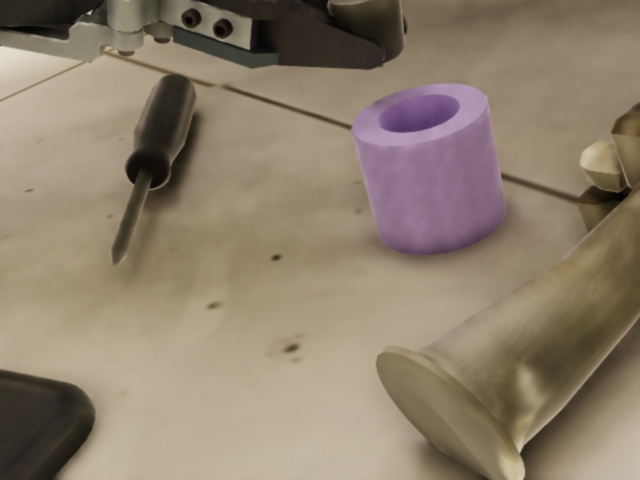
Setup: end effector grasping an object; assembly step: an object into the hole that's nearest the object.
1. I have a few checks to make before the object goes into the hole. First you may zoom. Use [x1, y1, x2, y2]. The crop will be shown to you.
[290, 0, 520, 230]
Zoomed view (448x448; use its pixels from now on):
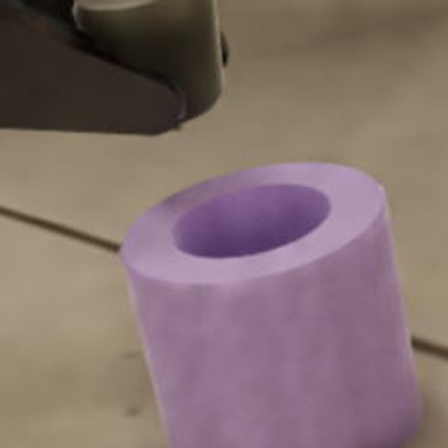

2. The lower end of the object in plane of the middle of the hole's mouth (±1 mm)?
No

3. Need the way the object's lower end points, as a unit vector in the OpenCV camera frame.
[0.24, 0.83, 0.50]

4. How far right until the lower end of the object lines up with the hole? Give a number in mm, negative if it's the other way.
8.2

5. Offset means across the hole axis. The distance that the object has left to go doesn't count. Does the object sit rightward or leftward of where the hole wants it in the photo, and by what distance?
Leftward, 8.2 mm

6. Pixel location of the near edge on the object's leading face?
[171, 128]

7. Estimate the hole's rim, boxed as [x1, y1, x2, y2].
[171, 184, 331, 258]

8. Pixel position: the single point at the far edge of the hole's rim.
[242, 189]

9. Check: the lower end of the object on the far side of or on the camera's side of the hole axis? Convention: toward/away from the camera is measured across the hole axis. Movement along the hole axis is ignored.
Far side

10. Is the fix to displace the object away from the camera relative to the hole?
No

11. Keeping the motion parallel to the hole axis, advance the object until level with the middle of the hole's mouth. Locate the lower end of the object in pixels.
[186, 189]

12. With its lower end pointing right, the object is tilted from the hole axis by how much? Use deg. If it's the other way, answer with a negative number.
-0.4

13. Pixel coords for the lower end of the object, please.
[167, 107]

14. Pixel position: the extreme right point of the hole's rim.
[330, 201]

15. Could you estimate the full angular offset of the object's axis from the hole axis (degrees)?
0.5
